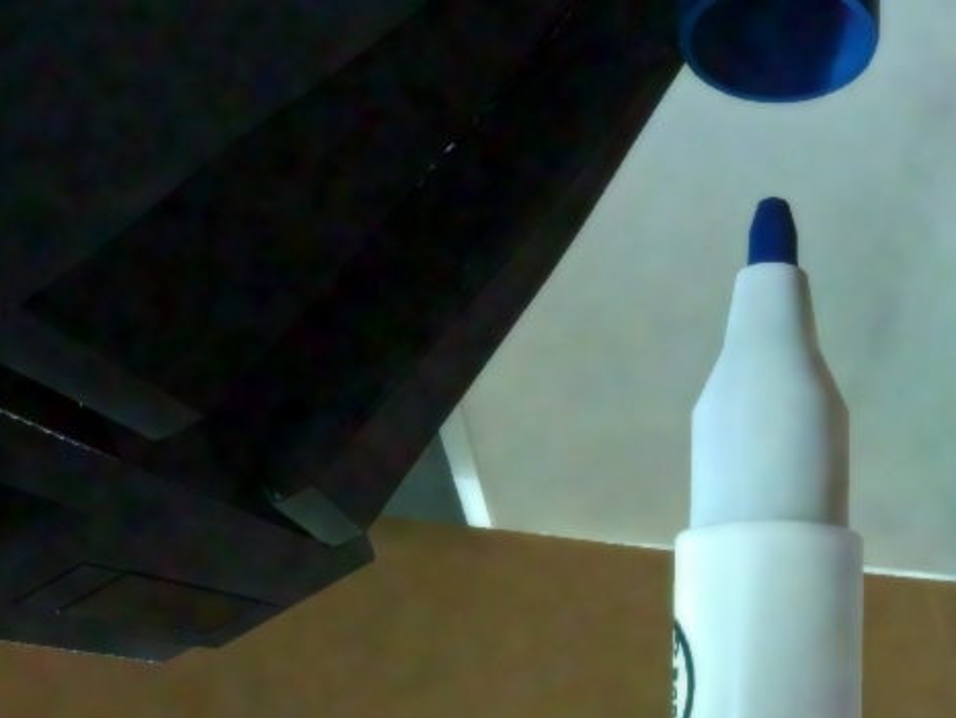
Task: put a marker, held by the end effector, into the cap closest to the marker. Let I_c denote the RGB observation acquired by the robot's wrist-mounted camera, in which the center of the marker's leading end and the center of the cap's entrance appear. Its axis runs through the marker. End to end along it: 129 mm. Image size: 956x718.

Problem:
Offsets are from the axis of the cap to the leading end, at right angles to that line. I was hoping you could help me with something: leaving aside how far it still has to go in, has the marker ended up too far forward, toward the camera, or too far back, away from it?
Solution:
back

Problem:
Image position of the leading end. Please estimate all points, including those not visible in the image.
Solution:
(773, 196)

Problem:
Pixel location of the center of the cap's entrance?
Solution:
(778, 45)

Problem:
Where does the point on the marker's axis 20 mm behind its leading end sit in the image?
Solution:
(770, 446)

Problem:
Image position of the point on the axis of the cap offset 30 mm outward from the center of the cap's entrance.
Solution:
(770, 441)

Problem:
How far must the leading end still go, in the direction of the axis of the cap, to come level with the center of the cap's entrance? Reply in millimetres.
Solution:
9.1 mm

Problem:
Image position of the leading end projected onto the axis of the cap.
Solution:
(775, 166)

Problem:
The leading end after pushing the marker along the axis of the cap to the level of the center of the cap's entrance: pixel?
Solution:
(775, 82)

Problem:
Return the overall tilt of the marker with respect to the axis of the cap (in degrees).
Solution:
0
